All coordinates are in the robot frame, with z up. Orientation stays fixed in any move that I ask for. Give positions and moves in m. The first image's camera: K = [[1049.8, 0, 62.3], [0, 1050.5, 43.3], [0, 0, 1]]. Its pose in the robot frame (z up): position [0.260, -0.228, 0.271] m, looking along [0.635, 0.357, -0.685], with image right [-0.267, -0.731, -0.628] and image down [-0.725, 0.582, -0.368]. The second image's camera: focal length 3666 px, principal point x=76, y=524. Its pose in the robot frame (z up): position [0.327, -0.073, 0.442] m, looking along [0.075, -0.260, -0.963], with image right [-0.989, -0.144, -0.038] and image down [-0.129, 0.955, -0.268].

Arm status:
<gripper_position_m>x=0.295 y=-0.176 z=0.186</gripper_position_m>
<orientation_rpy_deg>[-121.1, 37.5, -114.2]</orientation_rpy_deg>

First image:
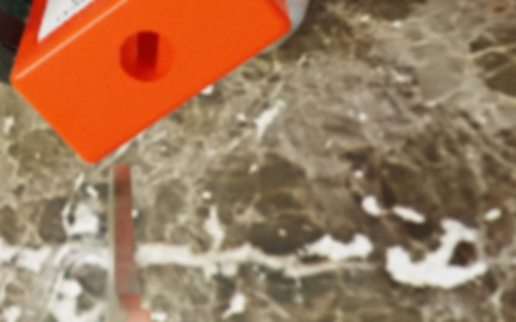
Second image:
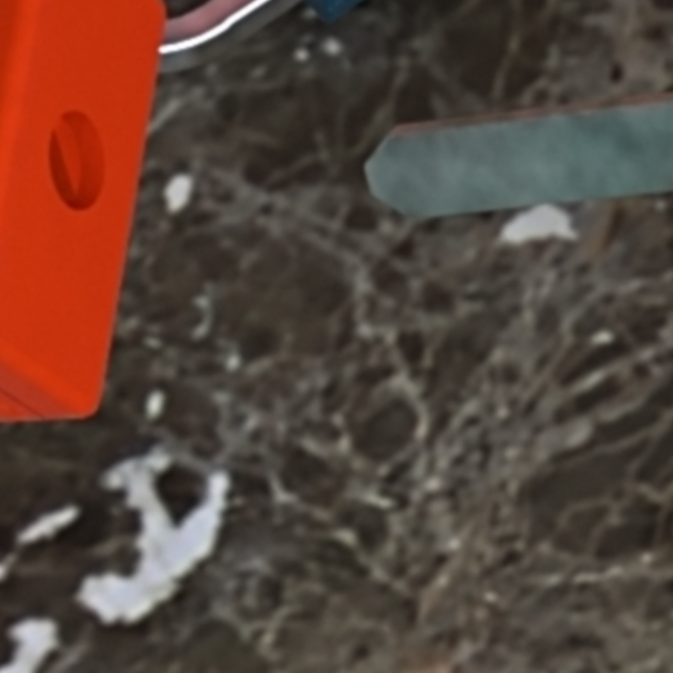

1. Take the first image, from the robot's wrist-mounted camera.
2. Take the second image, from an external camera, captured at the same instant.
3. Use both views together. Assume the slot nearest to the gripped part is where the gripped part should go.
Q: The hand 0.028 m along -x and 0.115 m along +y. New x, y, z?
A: x=0.267 y=-0.061 z=0.186
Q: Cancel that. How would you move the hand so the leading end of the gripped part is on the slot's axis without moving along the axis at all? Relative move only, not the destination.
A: x=0.000 y=-0.004 z=0.000
